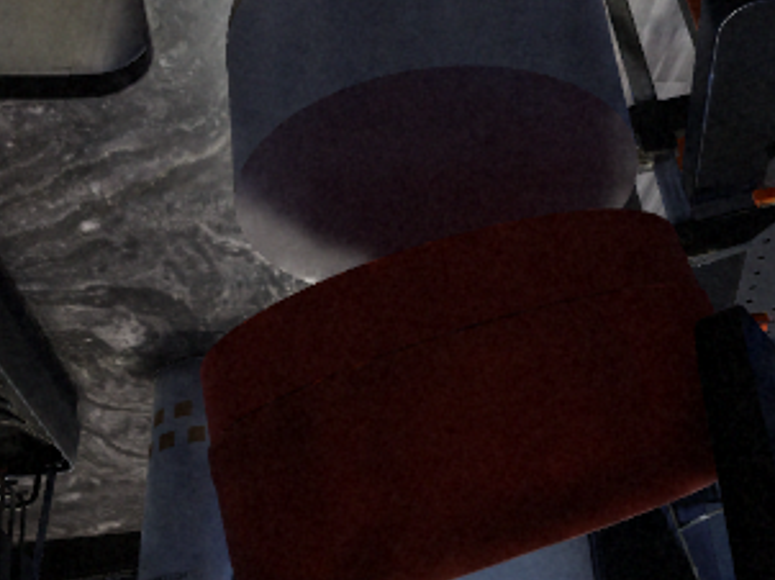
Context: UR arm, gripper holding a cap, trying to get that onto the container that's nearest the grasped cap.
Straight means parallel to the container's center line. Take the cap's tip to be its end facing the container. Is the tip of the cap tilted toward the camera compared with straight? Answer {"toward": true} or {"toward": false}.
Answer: {"toward": true}
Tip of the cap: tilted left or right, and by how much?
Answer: Left by 9°
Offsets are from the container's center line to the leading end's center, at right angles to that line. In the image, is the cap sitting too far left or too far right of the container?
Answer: Left
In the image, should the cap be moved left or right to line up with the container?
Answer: Right
